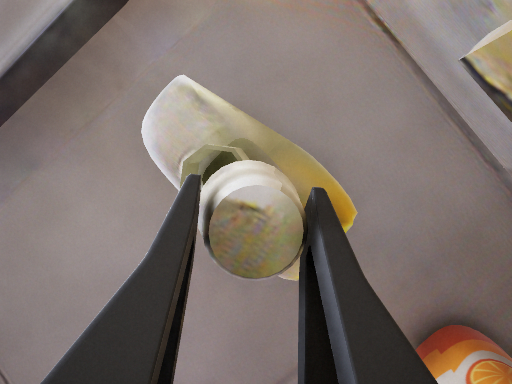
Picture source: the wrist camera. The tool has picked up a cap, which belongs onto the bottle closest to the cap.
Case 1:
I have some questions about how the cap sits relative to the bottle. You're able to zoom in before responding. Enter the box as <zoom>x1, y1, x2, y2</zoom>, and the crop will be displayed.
<zoom>170, 70, 440, 340</zoom>
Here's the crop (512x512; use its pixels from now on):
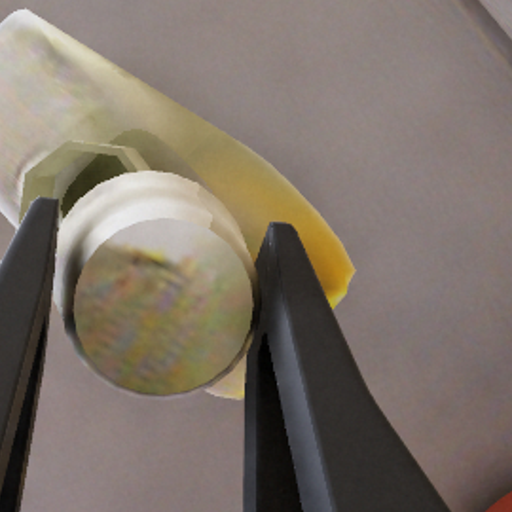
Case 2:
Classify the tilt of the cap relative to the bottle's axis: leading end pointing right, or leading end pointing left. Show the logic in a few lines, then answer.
Leading end at [148, 267]
20 mm back along its center line: [159, 296]
If it were straight, that would be at [133, 286]
The difference has a component of 25.6 px right
At about 7.47 px/mm, that's 25.6 / 7.47 = 3.4 mm
Its tail end leans asin(3.4 / 20) = 10° that way, so its leading end points left
Answer: Left
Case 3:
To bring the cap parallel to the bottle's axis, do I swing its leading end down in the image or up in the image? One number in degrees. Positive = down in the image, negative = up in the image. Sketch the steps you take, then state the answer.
Leading end at [148, 267]
20 mm back along its center line: [159, 296]
If it were straight, that would be at [133, 286]
The difference has a component of 10.2 px down in the image
At about 7.44 px/mm, that's 10.2 / 7.44 = 1.4 mm
Its tail end leans asin(1.4 / 20) = 4° that way, so its leading end points up in the image
Answer: +4
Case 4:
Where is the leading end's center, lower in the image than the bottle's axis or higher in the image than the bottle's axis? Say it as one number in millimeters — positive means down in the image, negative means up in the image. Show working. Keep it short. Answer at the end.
Leading end at [148, 267], bottle at [85, 209]
Gap along the axis ≈ 18.9 mm
Pushed straight on, it lands at [159, 254]
Its miss has a component of 44.6 px down in the image
Scale that way ≈ 5.76 px/mm
Offset = 44.6 / 5.76 = 7.7 mm
Answer: +7.7
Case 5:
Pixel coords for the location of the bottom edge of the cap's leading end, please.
[148, 362]
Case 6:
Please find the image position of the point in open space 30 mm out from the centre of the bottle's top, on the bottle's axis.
[51, 222]
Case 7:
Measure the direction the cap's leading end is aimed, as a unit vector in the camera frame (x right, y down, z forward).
[-0.09, -0.15, 0.98]
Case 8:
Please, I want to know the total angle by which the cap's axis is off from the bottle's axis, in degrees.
11 deg
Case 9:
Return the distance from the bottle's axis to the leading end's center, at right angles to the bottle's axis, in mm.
15.0 mm
